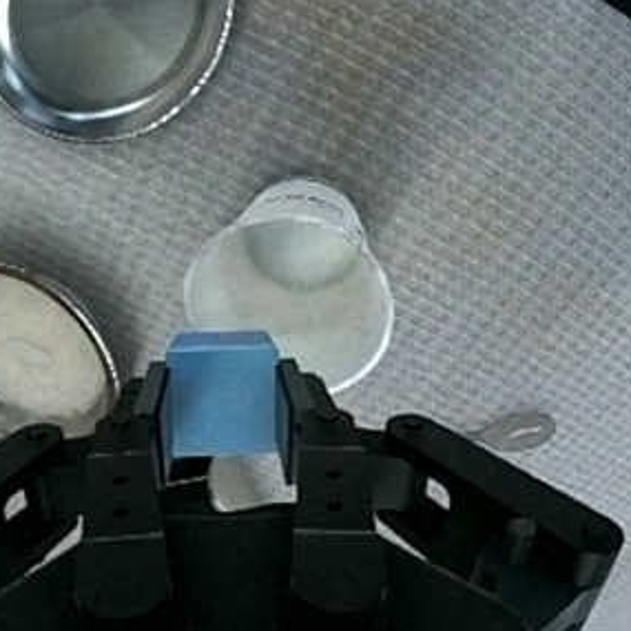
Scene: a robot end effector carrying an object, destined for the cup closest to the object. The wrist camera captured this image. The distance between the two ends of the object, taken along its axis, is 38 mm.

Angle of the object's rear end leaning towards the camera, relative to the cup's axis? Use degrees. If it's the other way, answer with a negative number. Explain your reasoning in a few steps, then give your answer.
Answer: If it were straight, the object would be seen about 38° from end-on
It's seen about 13° from end-on
Its rear end leans 38 - 13 = 25° nearer to the camera, so its leading end points further from the camera
=> 25

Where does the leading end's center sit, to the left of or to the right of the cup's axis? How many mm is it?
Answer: left, 16.3 mm

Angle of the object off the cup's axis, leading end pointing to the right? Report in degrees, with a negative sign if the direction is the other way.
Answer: -6

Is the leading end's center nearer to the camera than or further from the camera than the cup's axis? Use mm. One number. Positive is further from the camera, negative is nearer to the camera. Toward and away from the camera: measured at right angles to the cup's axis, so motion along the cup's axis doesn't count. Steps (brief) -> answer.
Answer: Leading end at (222, 375), cup at (286, 314)
Gap along the axis ≈ 14.1 mm
Pushed straight in, it lands at (229, 353)
Its miss has a component of 52.7 px further from the camera
Scale that way ≈ 2.31 px/mm
Offset = 52.7 / 2.31 = 22.8 mm
=> 22.8

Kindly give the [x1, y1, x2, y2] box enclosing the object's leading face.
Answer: [175, 329, 268, 419]

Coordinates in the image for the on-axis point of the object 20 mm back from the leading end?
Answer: (223, 389)

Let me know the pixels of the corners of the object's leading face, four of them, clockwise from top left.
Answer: (175, 332), (266, 329), (268, 416), (179, 419)

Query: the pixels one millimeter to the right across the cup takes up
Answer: 2.8

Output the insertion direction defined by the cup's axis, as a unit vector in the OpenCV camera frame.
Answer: [0.20, -0.46, 0.87]

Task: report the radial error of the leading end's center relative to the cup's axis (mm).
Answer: 28.0 mm
